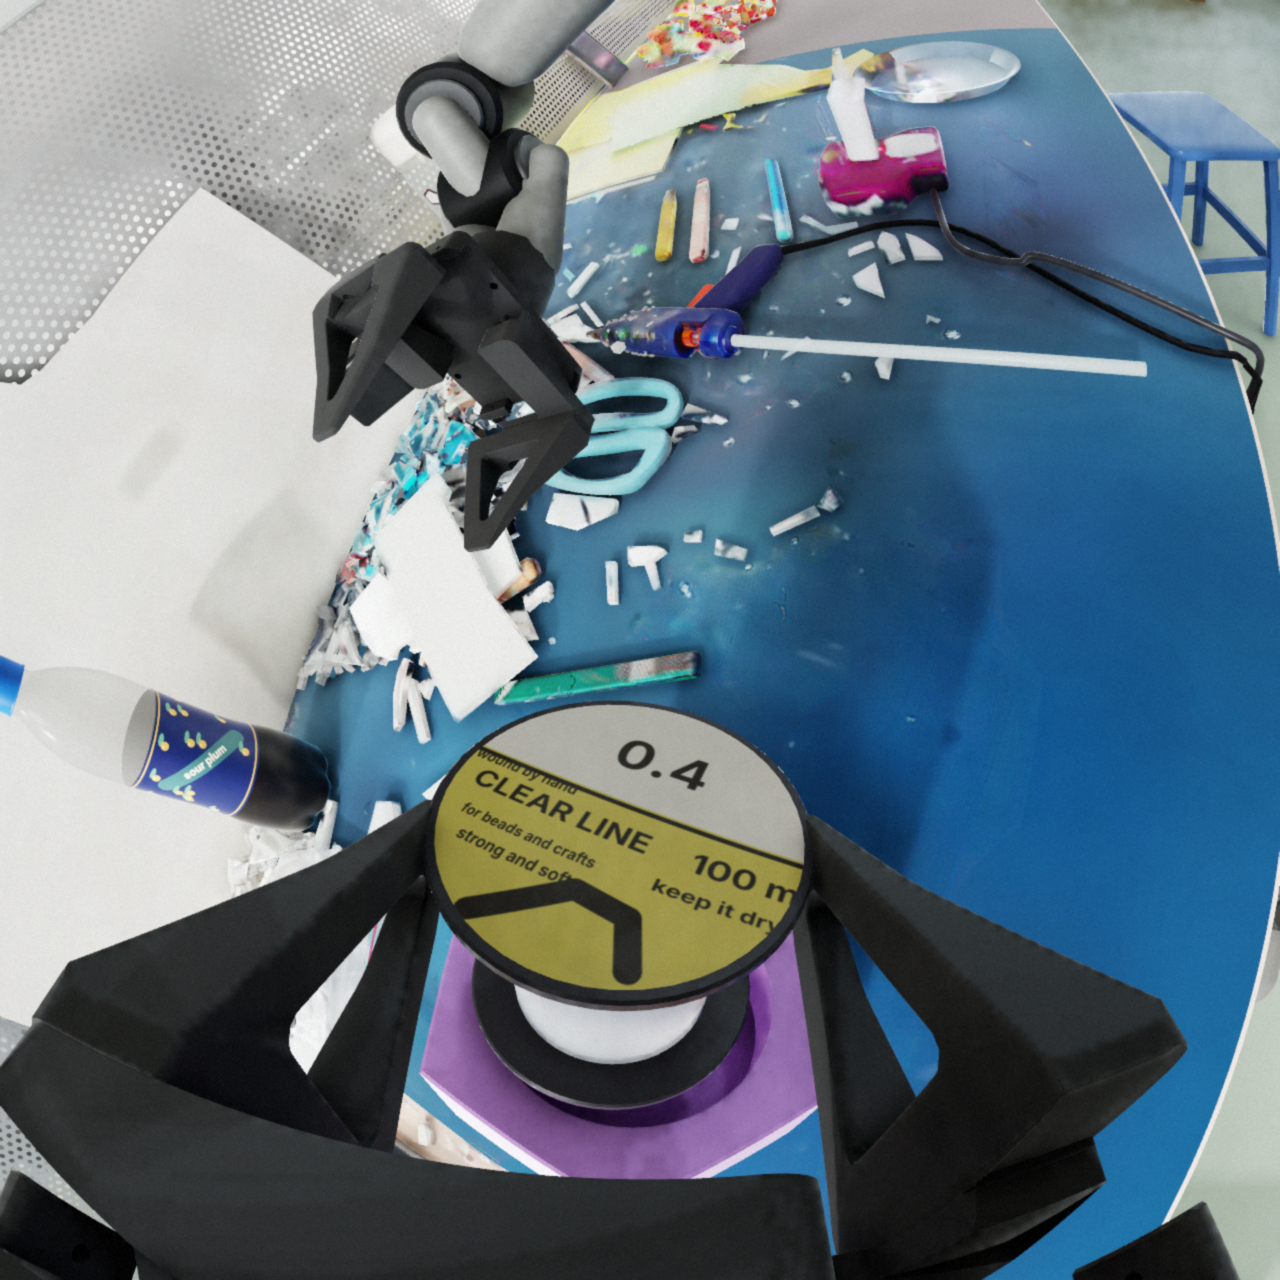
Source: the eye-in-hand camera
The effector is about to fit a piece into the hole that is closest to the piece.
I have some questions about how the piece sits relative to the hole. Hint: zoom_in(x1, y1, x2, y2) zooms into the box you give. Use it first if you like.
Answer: zoom_in(350, 680, 890, 1220)
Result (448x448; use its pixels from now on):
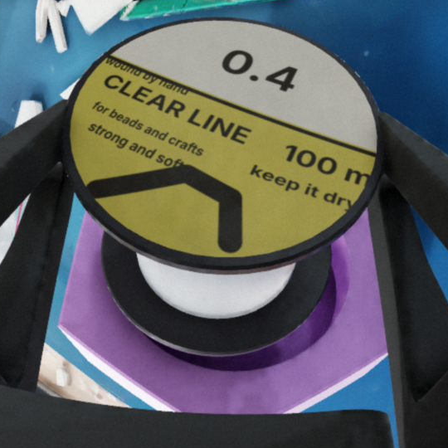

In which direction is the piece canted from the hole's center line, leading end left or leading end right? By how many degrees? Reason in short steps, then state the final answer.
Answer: Leading end at [216, 250]
50 mm back along its center line: [222, 155]
If it were straight, that would be at [218, 157]
The difference has a component of 4.0 px right
At about 4.45 px/mm, that's 4.0 / 4.45 = 0.9 mm
Its rear end leans asin(0.9 / 50) = 1° that way, so its leading end points left
=> Left, 1°

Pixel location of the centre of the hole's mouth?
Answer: [233, 260]

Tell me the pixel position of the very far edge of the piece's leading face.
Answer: [222, 161]

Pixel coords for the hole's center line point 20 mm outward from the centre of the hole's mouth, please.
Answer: [235, 232]

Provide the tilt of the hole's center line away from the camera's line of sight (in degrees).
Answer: 24°

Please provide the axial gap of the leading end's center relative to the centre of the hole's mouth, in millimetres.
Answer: 7.5 mm

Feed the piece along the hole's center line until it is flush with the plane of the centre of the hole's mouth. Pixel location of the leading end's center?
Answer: [216, 260]
